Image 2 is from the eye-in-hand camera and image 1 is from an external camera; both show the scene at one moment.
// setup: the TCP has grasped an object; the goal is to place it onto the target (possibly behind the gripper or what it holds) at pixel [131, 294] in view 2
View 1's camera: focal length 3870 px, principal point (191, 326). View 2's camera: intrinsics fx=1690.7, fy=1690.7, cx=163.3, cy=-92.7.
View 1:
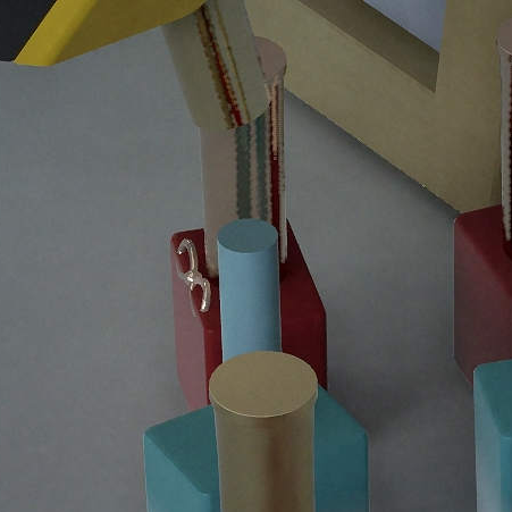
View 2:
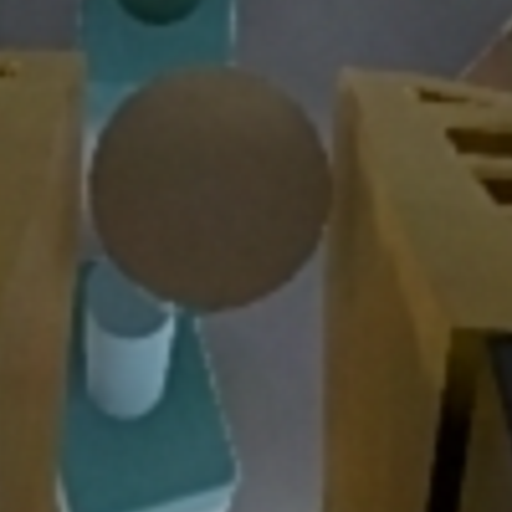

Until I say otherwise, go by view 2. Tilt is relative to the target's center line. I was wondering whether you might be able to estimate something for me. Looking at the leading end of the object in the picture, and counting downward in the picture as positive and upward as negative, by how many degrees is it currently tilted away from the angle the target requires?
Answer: -13°

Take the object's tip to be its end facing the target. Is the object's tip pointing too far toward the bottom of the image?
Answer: No

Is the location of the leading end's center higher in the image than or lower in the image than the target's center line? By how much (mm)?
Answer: 3 mm lower

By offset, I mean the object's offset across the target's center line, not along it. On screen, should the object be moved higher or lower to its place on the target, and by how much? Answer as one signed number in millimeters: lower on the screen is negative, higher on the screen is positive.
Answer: +3 mm
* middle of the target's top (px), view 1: (247, 235)
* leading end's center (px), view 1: (230, 105)
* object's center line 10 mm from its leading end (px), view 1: (213, 50)
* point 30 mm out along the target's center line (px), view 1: (241, 69)
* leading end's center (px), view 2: (192, 242)
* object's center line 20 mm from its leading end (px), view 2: (198, 221)
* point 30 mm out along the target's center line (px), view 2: (138, 198)
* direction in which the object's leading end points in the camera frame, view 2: [-0.01, 0.27, 0.96]
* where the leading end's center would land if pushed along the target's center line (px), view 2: (178, 323)
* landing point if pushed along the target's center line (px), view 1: (236, 255)
